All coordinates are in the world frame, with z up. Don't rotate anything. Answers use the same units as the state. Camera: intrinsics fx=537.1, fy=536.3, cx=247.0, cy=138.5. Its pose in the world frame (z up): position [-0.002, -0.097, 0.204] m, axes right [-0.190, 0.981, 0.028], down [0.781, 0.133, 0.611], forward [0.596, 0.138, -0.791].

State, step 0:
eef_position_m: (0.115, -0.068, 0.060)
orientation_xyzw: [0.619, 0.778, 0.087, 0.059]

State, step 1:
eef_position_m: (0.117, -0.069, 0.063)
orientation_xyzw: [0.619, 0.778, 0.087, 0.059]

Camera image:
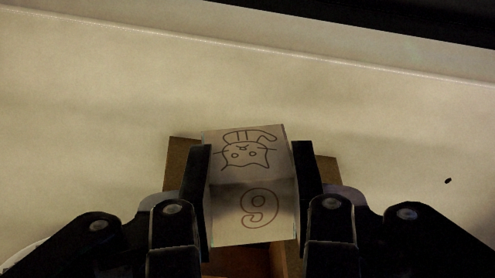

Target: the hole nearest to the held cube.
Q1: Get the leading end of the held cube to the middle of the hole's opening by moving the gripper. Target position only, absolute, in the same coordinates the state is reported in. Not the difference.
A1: (0.135, -0.068, 0.063)
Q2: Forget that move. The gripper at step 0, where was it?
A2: (0.115, -0.068, 0.060)
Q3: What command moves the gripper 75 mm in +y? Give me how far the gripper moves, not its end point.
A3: (0.000, 0.075, 0.000)
